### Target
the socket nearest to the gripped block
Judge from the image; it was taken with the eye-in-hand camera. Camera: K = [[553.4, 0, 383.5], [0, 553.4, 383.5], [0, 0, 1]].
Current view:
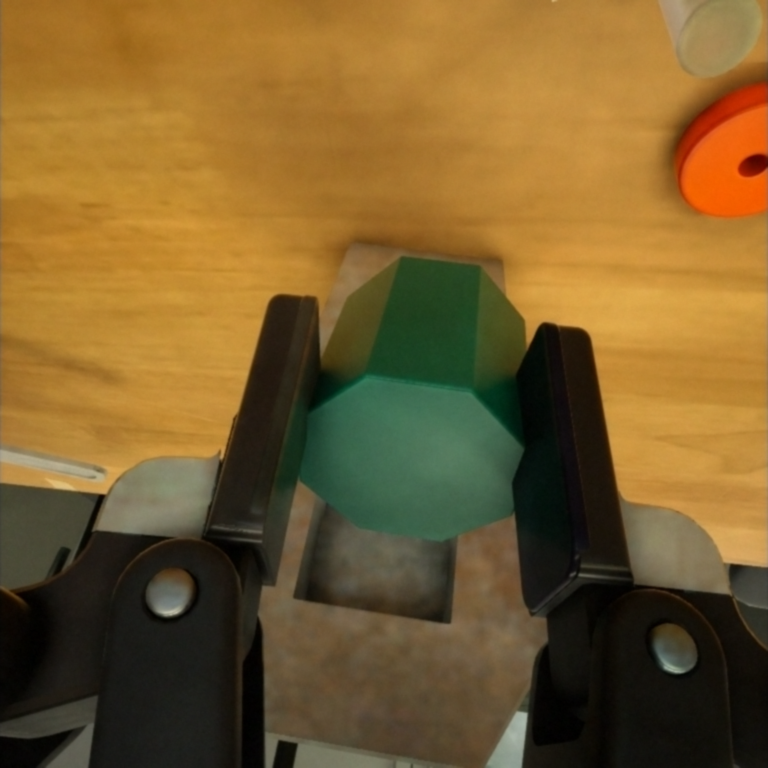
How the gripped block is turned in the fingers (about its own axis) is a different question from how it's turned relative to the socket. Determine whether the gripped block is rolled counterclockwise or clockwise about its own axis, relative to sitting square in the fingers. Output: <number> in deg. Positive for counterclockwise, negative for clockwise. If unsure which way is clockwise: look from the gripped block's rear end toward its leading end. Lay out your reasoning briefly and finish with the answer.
Across its leading end, its midline runs from [369, 454] to [455, 467]
Square in the fingers, that would run from [368, 457] to [455, 463]
So it's rolled about 6° clockwise
Answer: -6
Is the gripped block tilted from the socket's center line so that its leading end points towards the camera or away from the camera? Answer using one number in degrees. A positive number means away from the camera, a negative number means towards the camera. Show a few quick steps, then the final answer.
If it were straight, the gripped block would be seen about 25° from end-on
It's seen about 42° from end-on
Its rear end leans 42 - 25 = 17° away from the camera, so its leading end points towards the camera
Answer: -17
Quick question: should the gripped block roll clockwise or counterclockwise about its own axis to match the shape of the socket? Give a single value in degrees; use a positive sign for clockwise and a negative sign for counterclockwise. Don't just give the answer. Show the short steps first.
Across its leading end, its midline runs from [369, 454] to [455, 467]
Matched to the socket, that would run from [369, 455] to [455, 466]
So it's rolled about 1° clockwise
Answer: -1
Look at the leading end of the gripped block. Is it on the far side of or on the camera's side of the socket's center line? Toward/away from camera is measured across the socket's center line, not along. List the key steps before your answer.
Leading end at [412, 460], socket at [383, 532]
Gap along the axis ≈ 41.5 mm
Pushed straight in, it lands at [402, 525]
Its miss has a component of 9.0 px away from the camera
Scale that way ≈ 3.58 px/mm
Offset = 9.0 / 3.58 = 2.5 mm
Answer: Far side
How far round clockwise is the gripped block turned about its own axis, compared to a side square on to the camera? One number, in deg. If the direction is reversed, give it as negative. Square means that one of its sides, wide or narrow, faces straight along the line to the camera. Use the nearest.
2
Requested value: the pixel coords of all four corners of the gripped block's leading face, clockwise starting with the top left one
[384, 396], [460, 407], [448, 544], [350, 528]
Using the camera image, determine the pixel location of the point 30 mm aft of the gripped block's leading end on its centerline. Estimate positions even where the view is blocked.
[425, 346]
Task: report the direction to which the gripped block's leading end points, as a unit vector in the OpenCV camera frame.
[-0.05, 0.77, 0.64]
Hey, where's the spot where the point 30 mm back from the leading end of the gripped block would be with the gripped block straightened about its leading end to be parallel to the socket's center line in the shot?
[423, 384]
